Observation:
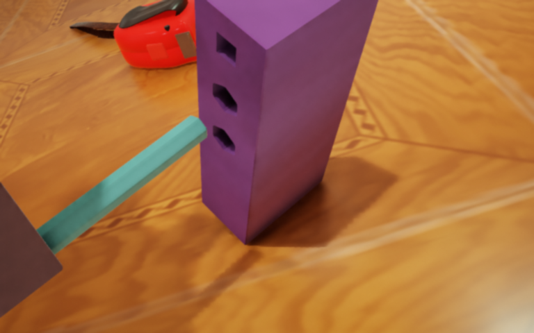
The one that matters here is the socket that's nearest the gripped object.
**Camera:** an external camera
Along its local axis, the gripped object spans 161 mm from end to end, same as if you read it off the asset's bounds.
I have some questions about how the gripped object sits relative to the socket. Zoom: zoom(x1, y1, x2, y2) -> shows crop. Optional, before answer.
zoom(90, 30, 260, 200)
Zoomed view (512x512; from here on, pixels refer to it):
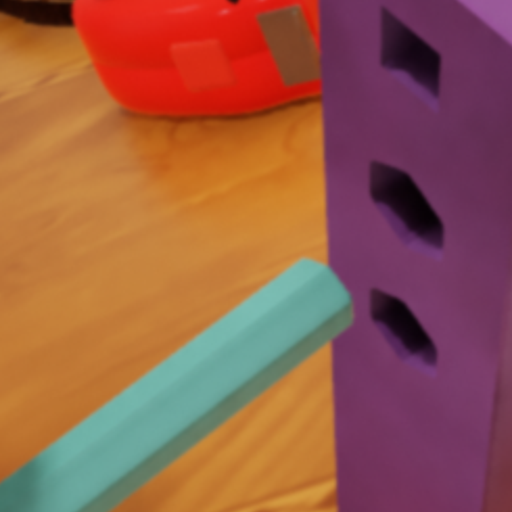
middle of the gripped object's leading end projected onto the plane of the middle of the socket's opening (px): (416, 228)
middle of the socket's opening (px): (406, 210)
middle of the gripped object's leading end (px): (330, 288)
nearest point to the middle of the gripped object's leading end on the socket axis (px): (319, 270)
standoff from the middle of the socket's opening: 12.5 mm
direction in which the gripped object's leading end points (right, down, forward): [0.70, -0.59, 0.40]
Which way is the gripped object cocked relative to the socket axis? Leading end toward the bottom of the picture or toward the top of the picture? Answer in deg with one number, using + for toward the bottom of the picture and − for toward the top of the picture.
-2
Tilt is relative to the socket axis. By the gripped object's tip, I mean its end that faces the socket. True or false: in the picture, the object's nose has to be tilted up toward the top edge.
False
